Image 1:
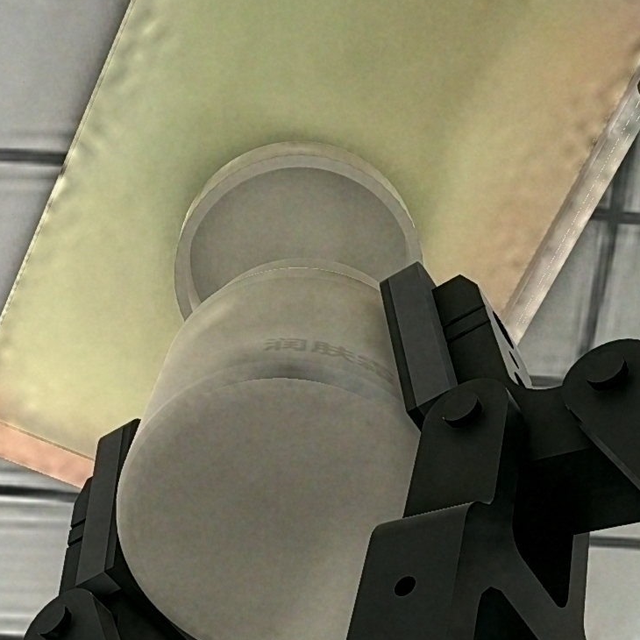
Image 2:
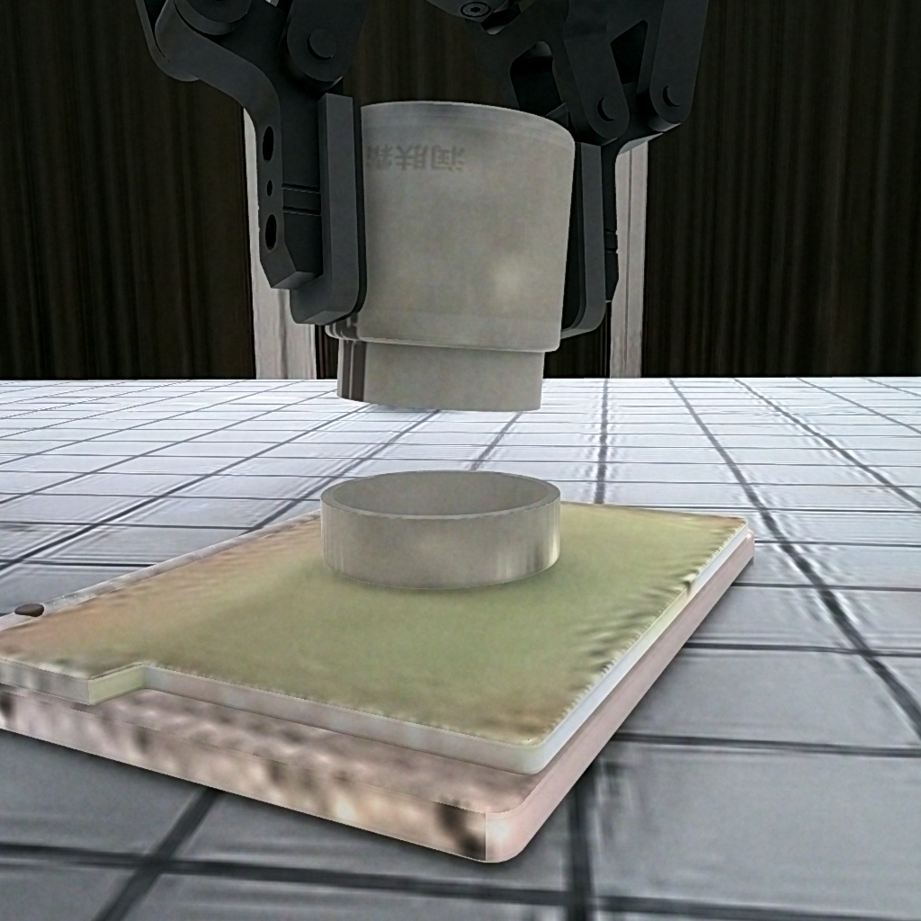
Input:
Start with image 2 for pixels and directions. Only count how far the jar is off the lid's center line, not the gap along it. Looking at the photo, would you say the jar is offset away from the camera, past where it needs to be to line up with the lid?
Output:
Yes
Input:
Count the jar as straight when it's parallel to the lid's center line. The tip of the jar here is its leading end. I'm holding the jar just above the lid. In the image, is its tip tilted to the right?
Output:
No
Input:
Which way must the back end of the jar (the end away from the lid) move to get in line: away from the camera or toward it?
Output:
Toward it
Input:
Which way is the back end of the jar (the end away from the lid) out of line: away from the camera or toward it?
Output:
Away from the camera
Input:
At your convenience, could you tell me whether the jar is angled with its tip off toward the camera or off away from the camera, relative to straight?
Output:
Toward
